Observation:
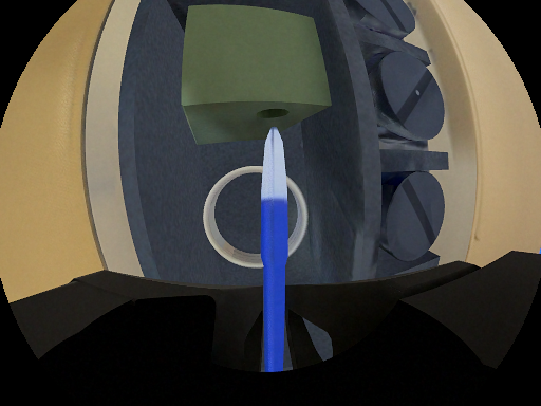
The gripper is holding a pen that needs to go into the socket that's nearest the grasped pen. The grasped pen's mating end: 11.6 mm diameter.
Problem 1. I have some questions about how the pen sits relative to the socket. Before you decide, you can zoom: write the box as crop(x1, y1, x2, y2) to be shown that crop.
crop(180, 70, 330, 220)
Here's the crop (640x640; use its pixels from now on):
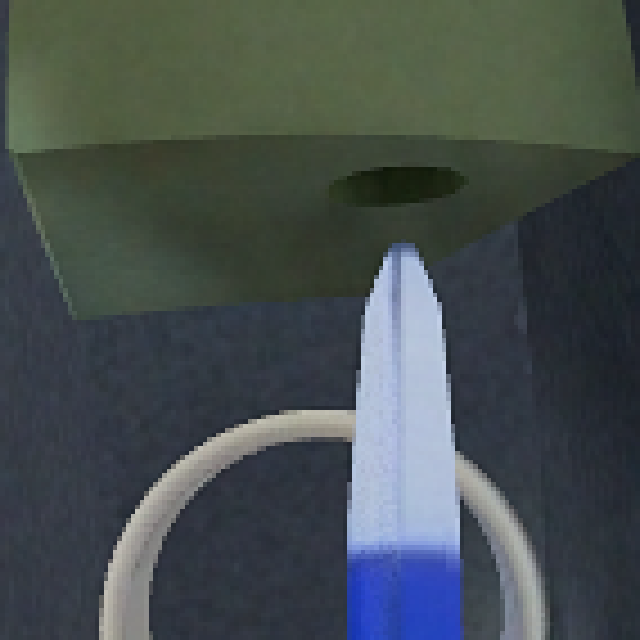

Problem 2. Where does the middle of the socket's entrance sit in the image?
[395, 187]

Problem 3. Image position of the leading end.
[402, 248]

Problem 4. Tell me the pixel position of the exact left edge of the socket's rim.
[323, 194]

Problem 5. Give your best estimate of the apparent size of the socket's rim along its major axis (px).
144 px

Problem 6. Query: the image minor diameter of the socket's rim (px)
38 px

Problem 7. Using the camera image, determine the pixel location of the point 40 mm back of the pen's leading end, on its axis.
[404, 602]

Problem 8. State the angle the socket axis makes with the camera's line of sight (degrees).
73.7 degrees

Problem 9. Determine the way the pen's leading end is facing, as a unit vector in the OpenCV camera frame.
[0.00, -0.99, 0.11]

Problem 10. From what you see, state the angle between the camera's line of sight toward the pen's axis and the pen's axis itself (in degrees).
61.3 degrees

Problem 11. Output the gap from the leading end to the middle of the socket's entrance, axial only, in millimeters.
6.7 mm

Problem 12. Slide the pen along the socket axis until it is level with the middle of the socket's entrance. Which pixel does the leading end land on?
[397, 193]

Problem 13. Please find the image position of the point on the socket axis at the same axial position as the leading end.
[401, 244]

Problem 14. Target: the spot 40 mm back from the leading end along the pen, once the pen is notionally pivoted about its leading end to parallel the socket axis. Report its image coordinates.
[433, 593]

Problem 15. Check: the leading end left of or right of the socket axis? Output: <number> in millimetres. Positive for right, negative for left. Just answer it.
0.1

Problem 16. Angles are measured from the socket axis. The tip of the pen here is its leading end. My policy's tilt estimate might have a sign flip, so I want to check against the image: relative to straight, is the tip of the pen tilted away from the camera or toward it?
The tip is tilted away from the camera.

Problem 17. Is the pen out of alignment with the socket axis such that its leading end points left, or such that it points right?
right

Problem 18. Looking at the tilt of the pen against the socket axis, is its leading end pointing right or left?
right
